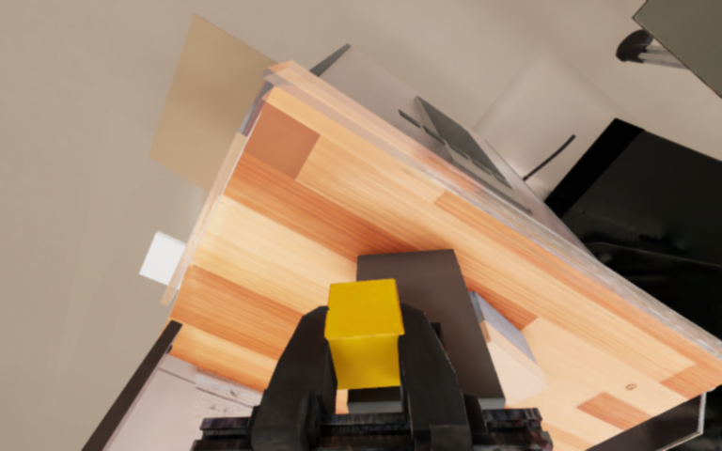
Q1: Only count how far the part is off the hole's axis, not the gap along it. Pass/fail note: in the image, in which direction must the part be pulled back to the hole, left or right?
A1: Right
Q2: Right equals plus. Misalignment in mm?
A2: -19.0 mm
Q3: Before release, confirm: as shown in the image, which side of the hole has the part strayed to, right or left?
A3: Left
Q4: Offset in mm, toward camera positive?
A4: 4.4 mm
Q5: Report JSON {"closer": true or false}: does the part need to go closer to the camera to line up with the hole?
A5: {"closer": false}
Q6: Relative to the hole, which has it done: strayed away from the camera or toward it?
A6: toward
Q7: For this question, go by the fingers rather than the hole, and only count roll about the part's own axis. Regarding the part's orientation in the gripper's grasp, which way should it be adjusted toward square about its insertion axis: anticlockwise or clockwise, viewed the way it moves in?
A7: Clockwise
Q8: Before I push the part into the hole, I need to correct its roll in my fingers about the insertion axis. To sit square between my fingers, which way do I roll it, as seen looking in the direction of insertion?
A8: Clockwise
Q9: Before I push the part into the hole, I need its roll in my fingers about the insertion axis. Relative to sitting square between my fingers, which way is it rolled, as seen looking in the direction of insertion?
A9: Counterclockwise
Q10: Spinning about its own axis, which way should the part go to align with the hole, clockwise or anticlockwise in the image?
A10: It should go clockwise.
